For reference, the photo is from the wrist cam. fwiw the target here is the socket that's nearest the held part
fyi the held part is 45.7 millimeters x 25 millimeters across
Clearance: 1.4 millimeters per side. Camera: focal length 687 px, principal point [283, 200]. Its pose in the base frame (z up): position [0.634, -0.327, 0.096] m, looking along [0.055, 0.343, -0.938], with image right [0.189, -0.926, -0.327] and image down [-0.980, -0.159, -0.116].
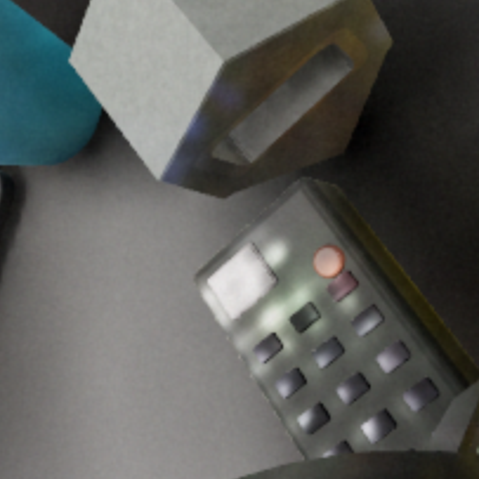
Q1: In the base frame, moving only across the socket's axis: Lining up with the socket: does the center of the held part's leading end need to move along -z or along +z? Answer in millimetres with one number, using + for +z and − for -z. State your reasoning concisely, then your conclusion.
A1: Move right ≈ 27.0 mm, along [0.77, -0.62, -0.16]
Move farther from the camera ≈ 2.0 mm, along [-0.12, 0.10, -0.99]
z: 27.0 × -0.16 + 2.0 × -0.99 = -6.3 mm
Answer: -6.3
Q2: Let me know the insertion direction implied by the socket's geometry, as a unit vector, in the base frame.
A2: [0.63, 0.78, 0.00]
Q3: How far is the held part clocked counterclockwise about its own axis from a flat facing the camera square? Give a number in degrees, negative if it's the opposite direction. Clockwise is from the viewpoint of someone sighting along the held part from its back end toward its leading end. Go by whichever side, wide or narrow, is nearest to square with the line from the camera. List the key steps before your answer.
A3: Across its leading end, its midline runs from [210, 276] to [319, 177]
Square to the camera, that would run from [199, 273] to [326, 184]
So it's rolled about 19° counterclockwise
Answer: 19
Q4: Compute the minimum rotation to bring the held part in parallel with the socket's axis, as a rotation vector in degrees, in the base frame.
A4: [5, -4, 2]
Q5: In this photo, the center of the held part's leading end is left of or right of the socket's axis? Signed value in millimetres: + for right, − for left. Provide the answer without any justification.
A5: -27.0
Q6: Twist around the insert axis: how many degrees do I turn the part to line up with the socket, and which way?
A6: 5°, clockwise
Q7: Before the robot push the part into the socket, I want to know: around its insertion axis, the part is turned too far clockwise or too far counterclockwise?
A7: Too far counterclockwise
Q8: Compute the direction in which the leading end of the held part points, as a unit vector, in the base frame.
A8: [0.65, 0.75, -0.11]
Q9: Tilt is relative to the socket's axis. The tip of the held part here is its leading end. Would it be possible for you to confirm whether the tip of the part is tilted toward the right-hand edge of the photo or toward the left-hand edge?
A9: It is tilted toward the right-hand edge.
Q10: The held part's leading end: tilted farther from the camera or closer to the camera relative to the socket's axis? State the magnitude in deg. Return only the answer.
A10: Farther, 6 degrees
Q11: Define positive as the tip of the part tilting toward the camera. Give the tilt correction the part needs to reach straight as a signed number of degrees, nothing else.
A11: 6
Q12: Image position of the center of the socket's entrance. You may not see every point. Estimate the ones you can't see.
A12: [284, 108]
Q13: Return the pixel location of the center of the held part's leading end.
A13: [263, 228]
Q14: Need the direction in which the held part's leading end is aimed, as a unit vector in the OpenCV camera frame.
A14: [-0.54, -0.74, 0.40]
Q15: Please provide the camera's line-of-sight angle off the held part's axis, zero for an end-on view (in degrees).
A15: 68 degrees
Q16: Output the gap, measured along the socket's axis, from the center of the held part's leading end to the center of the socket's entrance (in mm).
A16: 25.3 mm
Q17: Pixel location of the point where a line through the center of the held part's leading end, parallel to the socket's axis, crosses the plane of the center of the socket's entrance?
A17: [212, 163]
